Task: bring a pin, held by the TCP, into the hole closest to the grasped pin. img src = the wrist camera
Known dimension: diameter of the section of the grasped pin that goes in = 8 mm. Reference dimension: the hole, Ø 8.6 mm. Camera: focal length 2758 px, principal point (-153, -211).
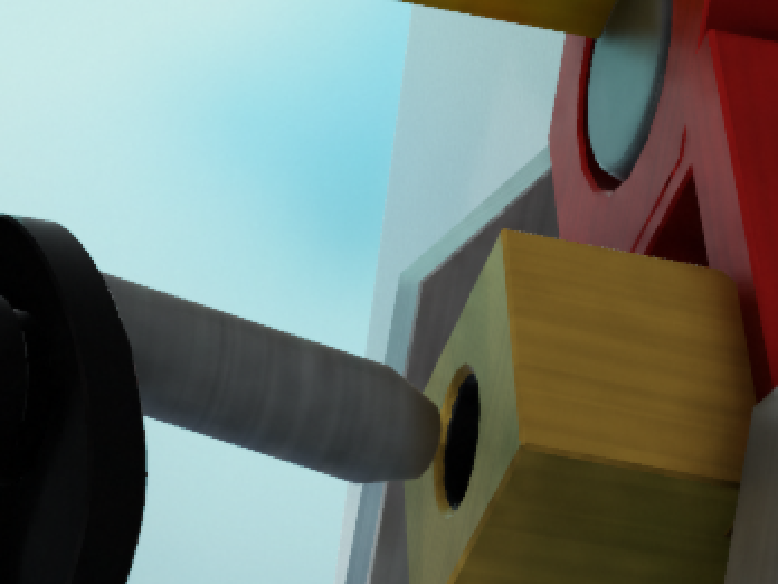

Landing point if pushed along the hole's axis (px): (473, 451)
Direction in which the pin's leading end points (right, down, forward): [0.94, 0.33, 0.13]
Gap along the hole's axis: 3.2 mm
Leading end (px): (425, 442)
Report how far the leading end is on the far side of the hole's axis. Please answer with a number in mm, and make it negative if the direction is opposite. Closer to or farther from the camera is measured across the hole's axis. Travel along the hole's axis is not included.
-4.2
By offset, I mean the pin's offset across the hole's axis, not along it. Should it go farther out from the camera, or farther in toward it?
Farther out from the camera, 4.2 mm.
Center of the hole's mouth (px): (458, 441)
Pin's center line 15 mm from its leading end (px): (217, 374)
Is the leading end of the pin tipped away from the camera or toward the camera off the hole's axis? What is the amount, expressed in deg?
Away, 9 degrees
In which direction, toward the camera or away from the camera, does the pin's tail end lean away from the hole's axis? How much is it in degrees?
Toward, 9 degrees
